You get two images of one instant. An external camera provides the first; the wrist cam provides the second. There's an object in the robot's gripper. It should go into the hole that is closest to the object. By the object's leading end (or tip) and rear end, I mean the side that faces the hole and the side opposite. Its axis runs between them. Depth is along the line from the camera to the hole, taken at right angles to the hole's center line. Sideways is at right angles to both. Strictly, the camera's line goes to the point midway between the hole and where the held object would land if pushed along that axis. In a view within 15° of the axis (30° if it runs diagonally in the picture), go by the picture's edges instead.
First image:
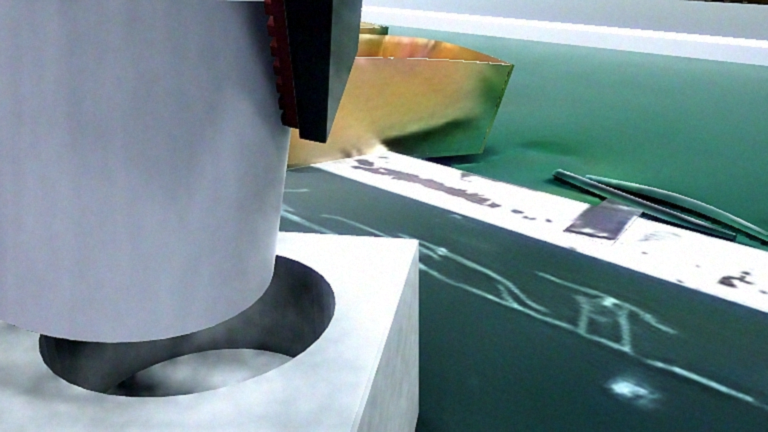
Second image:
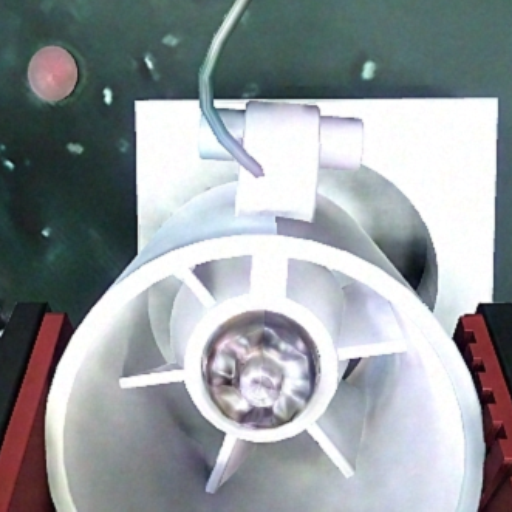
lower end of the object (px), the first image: x=127, y=258
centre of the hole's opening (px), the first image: x=193, y=310
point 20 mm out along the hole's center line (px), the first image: x=181, y=218
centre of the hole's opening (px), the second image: x=312, y=271
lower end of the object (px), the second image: x=261, y=302
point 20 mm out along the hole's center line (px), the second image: x=303, y=300
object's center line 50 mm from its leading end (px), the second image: x=260, y=431
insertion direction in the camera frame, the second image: [0.23, -0.07, 0.97]
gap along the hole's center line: 12.6 mm
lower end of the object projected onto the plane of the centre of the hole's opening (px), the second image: x=270, y=284
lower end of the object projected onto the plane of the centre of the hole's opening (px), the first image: x=137, y=315
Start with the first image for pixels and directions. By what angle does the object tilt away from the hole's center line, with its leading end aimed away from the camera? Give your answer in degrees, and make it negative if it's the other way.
5
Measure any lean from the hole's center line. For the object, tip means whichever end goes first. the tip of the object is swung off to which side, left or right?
left
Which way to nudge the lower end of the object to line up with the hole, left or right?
right
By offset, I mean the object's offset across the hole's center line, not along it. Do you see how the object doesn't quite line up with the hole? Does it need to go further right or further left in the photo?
It needs to go further right.
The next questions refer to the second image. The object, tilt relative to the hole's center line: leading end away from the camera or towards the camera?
away
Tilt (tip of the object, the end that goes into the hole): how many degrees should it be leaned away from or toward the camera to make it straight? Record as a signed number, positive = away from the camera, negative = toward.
-4°
